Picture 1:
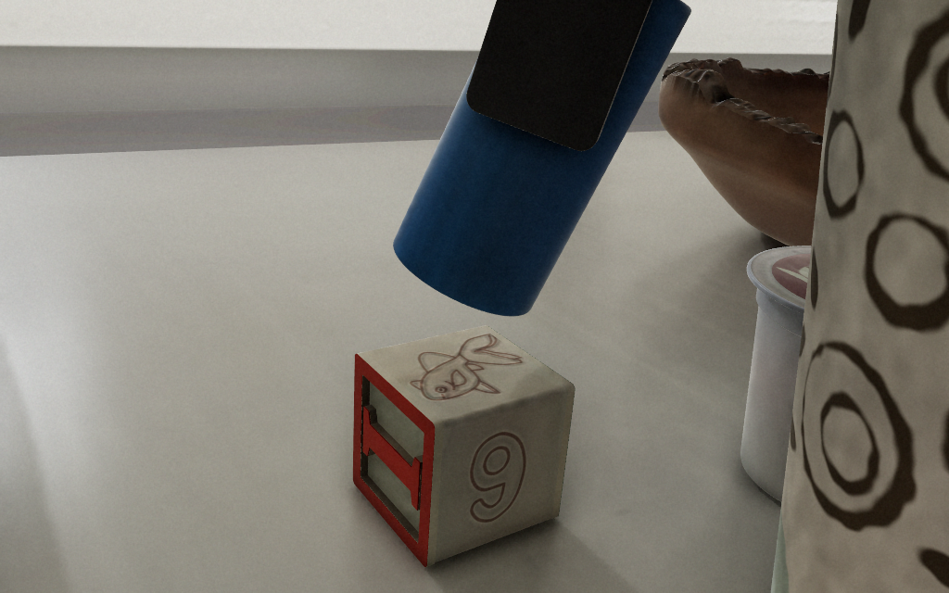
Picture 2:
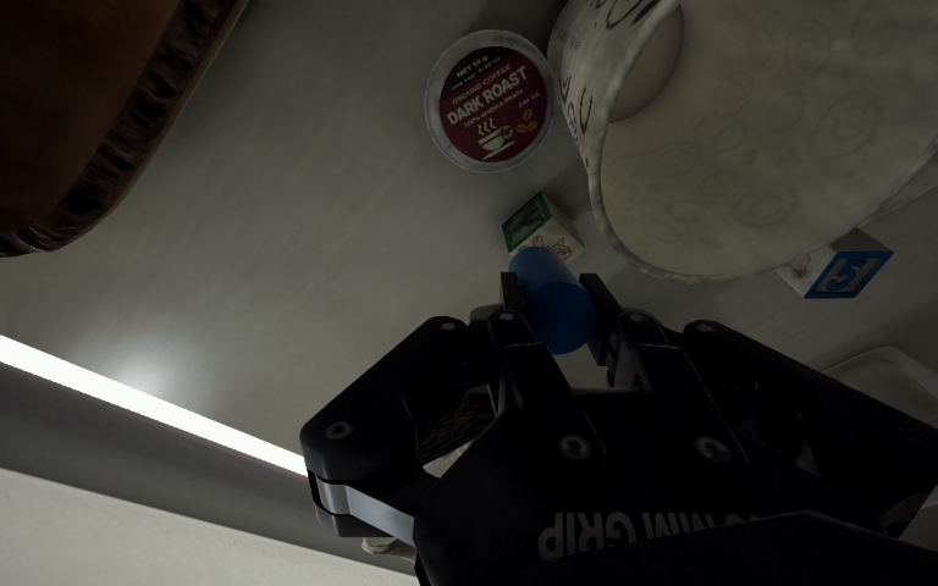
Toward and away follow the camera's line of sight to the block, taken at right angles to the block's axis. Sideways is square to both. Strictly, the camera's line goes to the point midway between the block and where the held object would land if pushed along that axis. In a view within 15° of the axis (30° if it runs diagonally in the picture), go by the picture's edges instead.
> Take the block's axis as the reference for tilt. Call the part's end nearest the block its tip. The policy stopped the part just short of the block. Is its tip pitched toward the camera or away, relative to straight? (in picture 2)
Its tip is pitched away from the camera.

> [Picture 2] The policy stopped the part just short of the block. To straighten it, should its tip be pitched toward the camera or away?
Its tip should be pitched toward the camera.

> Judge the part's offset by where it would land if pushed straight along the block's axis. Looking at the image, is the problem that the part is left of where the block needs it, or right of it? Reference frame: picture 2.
It's left of it.
